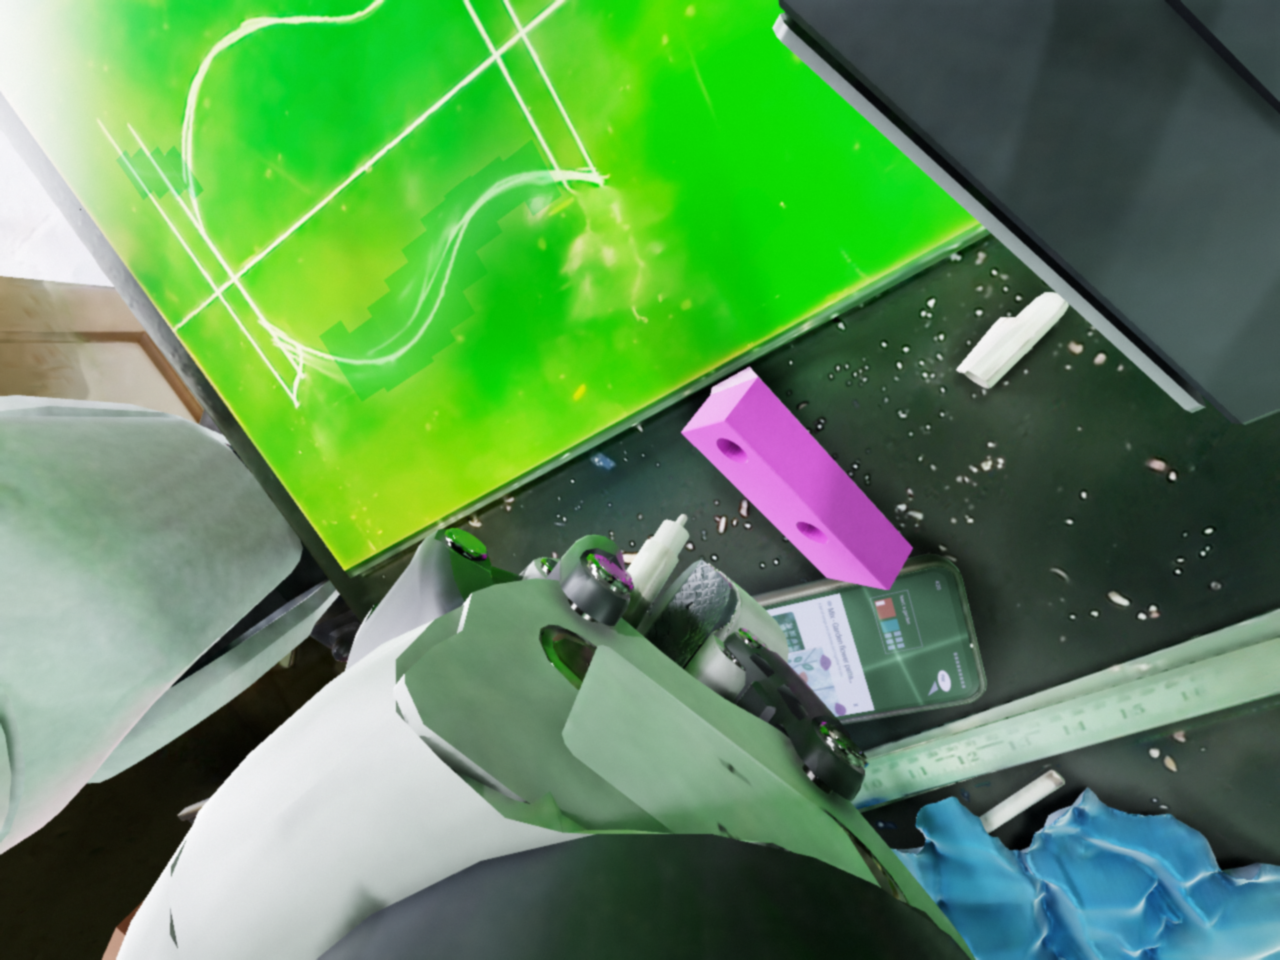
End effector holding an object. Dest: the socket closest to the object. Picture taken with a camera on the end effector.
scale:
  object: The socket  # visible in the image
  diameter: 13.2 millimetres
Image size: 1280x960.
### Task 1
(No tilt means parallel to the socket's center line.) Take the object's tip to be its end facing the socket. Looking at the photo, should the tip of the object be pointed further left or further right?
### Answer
It should be pointed further right.
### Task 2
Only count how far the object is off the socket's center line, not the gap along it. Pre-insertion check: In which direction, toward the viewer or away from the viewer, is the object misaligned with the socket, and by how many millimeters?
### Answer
Toward the viewer, 2.2 mm
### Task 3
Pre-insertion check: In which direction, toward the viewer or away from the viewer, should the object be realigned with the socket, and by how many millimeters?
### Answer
Away from the viewer, 2.2 mm
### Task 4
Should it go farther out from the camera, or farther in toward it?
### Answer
Farther out from the camera, 2.2 mm.
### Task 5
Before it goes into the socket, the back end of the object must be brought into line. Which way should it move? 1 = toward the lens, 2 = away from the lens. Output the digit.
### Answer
2
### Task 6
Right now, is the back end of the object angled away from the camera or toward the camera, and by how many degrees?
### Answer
Toward the camera, 8 degrees
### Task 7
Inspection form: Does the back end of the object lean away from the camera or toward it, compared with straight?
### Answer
The back end leans 8° toward the camera.
